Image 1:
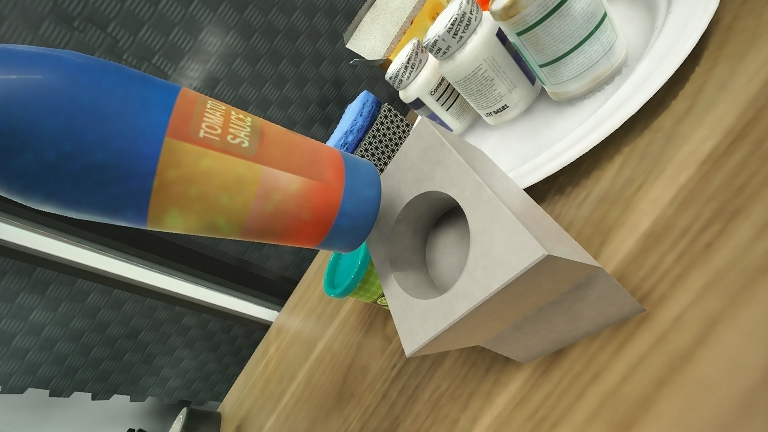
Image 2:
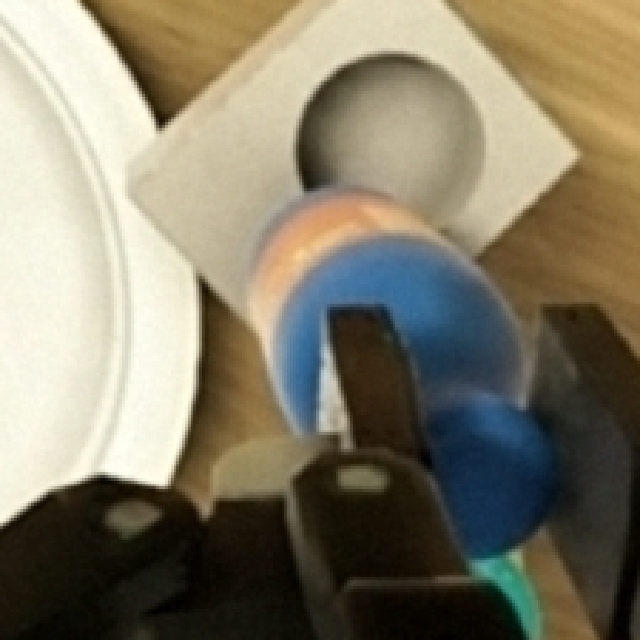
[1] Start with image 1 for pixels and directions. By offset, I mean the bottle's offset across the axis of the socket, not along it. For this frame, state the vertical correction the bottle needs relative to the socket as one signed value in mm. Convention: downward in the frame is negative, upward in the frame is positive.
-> -7.0 mm
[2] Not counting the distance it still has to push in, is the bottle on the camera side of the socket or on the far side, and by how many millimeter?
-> On the far side, 21.2 mm.
